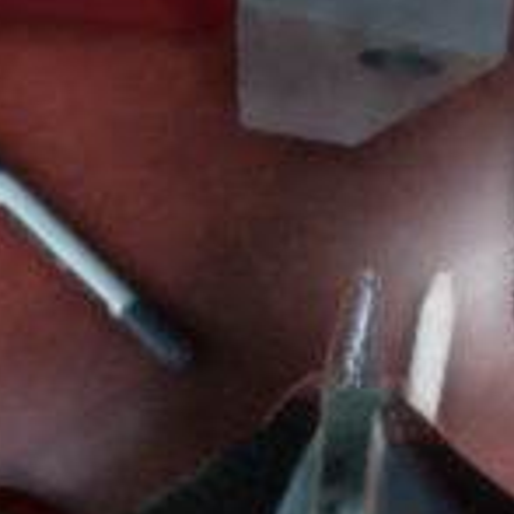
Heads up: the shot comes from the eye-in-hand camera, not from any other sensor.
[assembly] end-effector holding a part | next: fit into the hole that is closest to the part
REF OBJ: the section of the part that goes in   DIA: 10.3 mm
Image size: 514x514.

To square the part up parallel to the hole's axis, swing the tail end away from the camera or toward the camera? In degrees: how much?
Toward, 6°

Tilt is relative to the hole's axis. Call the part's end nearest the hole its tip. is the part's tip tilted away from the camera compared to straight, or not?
no

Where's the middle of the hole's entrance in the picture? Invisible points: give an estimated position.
(399, 64)

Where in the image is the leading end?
(368, 269)

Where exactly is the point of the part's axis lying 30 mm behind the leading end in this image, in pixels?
(342, 457)

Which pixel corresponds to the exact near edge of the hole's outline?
(401, 50)

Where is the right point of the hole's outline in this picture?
(442, 69)

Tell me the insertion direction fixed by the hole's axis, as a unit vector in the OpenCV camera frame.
[0.14, -0.99, -0.09]

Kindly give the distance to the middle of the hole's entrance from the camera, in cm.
8.5 cm

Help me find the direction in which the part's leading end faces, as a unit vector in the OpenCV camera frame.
[0.13, -0.97, -0.19]

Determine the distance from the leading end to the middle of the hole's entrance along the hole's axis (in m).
0.029 m

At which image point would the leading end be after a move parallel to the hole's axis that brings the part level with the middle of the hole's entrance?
(397, 63)

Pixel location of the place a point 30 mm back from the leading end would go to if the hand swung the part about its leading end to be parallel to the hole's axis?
(340, 467)

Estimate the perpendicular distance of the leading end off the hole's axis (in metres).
0.000 m
